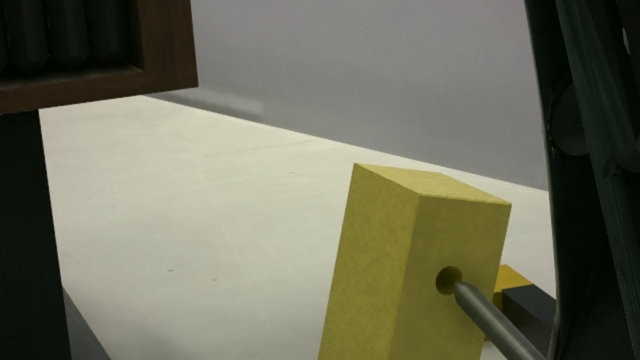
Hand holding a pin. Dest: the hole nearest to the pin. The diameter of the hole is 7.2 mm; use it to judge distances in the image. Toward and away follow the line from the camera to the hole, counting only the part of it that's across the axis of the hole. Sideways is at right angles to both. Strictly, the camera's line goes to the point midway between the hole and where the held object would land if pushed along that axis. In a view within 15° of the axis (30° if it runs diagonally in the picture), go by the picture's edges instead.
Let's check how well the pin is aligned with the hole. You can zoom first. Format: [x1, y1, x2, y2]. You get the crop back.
[430, 210, 580, 360]
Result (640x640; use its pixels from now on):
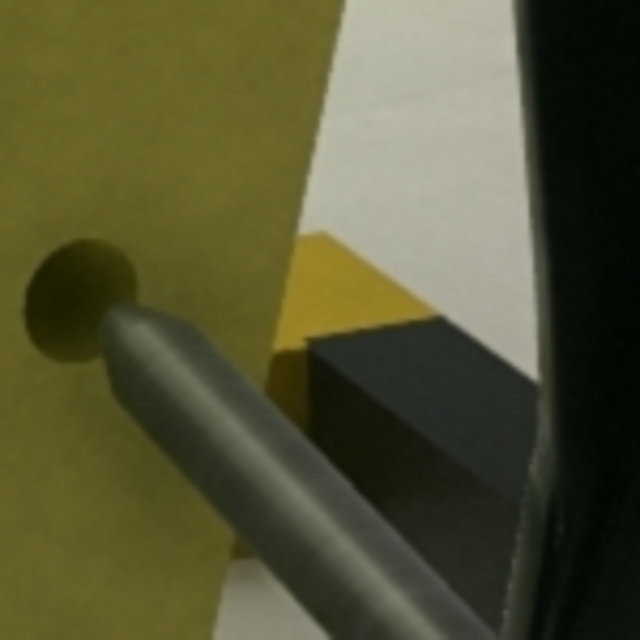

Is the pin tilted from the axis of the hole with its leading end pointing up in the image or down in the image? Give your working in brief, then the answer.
Leading end at [120, 323]
30 mm back along its center line: [385, 609]
If it were straight, that would be at [426, 504]
The difference has a component of 111.6 px down in the image
At about 20.38 px/mm, that's 111.6 / 20.38 = 5.5 mm
Its tail end leans asin(5.5 / 30) = 11° that way, so its leading end points up in the image
=> Up

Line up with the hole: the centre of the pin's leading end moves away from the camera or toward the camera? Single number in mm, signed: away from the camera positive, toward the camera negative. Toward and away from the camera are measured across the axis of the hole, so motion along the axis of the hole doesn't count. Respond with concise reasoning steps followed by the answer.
Leading end at [120, 323], hole at [81, 301]
Gap along the axis ≈ 3.8 mm
Pushed straight in, it lands at [85, 303]
Its miss has a component of 4.2 px away from the camera
Scale that way ≈ 15.07 px/mm
Offset = 4.2 / 15.07 = 0.3 mm
=> -0.3

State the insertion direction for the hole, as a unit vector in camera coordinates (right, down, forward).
[-0.39, -0.21, 0.90]

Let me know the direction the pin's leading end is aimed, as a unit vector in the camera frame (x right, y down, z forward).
[-0.33, -0.39, 0.86]

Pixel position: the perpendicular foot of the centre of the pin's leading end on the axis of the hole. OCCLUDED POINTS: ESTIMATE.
[115, 322]

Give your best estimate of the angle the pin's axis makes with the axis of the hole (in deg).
11 degrees
